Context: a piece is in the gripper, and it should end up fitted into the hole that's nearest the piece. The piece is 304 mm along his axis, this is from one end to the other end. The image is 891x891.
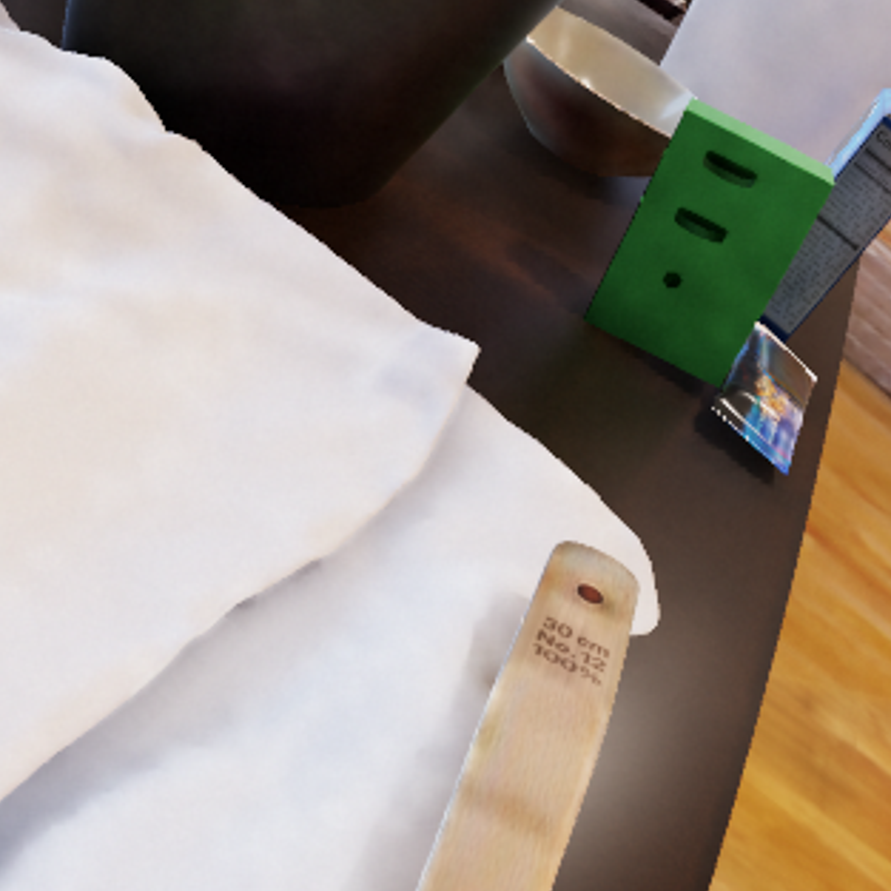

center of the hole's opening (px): [700, 226]
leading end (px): [596, 562]
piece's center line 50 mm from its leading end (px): [557, 682]
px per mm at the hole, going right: 2.3
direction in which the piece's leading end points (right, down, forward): [0.22, -0.38, 0.90]
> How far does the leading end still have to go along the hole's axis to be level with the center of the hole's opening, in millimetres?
Hard to tell from this far: roughly 214 to 262 mm. A closer look would help.
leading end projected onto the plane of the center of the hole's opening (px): [697, 237]
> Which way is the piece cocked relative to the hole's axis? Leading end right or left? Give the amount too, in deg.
0 deg
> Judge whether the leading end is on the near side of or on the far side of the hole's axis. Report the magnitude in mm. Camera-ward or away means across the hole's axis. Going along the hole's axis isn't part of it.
far side, 5.3 mm
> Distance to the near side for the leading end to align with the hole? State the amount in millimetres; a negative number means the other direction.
5.3
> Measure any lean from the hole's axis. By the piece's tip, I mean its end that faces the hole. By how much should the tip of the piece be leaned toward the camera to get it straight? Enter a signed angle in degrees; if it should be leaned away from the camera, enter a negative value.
8°
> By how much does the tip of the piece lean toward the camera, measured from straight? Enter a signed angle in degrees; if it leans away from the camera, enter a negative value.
-8°
